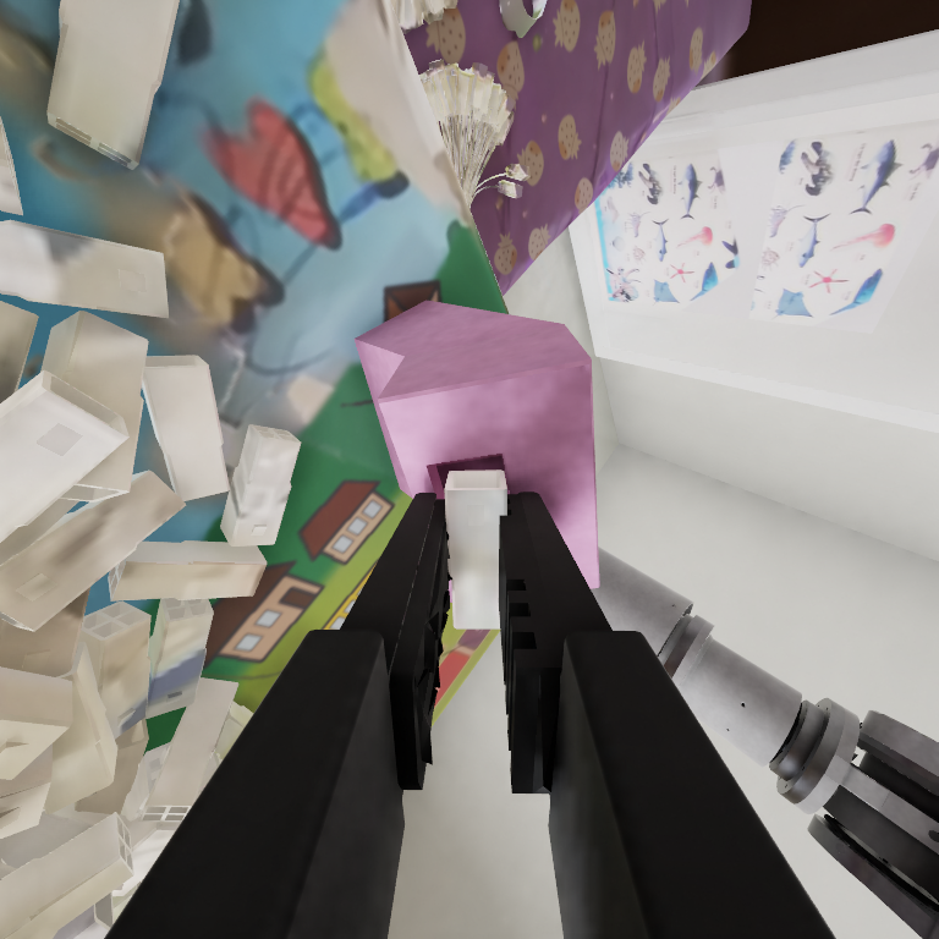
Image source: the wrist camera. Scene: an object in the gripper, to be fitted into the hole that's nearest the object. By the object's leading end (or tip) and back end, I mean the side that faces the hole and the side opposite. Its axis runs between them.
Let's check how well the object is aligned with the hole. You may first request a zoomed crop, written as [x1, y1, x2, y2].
[380, 360, 600, 580]
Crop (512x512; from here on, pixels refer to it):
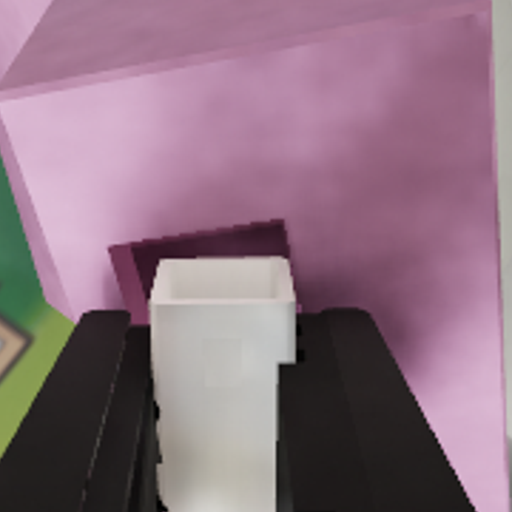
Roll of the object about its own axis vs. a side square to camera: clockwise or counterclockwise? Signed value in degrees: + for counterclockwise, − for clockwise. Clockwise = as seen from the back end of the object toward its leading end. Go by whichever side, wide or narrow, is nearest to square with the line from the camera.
2
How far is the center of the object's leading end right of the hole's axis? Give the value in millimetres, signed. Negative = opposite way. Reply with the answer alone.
-0.4
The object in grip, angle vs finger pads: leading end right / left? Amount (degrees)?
0°
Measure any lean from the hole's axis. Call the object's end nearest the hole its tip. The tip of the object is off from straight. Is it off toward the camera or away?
away
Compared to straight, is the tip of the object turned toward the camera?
No
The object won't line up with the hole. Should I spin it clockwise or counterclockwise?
Spin it 10° counterclockwise.
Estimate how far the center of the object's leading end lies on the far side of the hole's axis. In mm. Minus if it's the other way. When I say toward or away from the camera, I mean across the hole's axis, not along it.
0.0
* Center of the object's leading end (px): (226, 412)
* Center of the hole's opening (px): (231, 383)
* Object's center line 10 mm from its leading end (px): (225, 481)
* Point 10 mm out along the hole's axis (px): (229, 473)
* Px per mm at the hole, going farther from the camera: 9.1
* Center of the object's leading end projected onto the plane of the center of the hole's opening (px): (227, 383)
